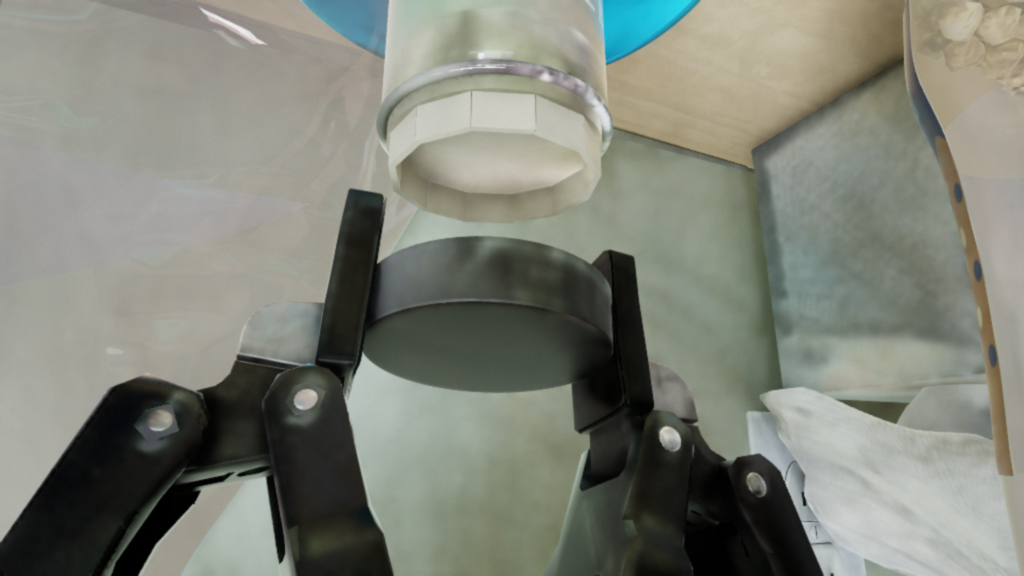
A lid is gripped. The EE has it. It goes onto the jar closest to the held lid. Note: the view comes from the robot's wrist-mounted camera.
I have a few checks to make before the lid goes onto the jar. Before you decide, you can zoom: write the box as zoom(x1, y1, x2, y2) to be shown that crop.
zoom(310, 70, 680, 440)
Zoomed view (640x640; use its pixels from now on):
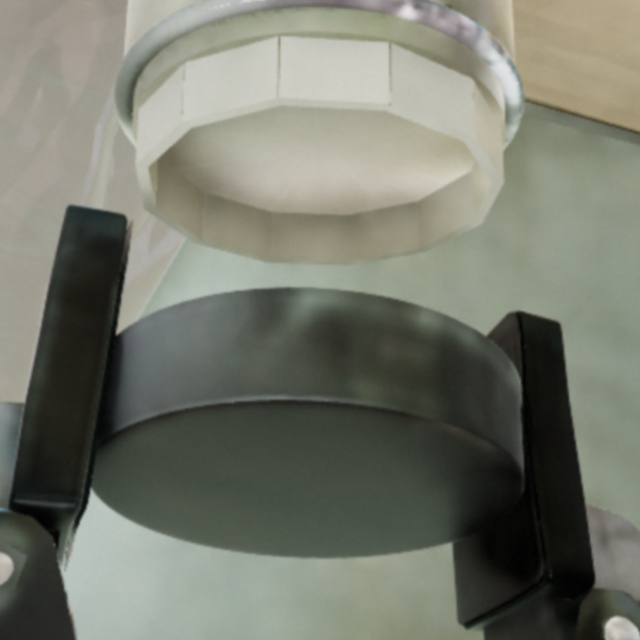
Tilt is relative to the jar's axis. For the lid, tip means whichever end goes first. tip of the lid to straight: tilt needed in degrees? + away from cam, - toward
-10.9°
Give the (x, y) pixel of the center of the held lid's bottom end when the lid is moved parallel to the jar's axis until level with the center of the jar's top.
(311, 217)
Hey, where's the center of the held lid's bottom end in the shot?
(309, 397)
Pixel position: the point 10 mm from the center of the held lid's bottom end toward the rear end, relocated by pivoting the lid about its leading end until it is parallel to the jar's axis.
(309, 480)
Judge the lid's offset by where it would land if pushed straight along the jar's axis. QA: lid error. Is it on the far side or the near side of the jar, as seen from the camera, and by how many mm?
Far side, 5.9 mm
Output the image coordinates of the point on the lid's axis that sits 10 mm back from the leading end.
(306, 475)
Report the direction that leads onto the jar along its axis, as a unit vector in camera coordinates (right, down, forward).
[0.00, -0.96, 0.28]
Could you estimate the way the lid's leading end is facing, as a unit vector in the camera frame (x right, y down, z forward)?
[0.02, -0.89, 0.46]
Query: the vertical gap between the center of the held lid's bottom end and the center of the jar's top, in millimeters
23.6 mm
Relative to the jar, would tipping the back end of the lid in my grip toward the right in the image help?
Yes
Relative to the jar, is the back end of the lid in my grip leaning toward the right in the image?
No
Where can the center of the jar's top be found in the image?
(319, 196)
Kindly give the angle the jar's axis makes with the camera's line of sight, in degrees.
63.6°
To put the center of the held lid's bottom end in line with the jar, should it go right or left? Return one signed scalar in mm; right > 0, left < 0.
+0.9
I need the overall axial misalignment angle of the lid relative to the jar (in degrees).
11.0°
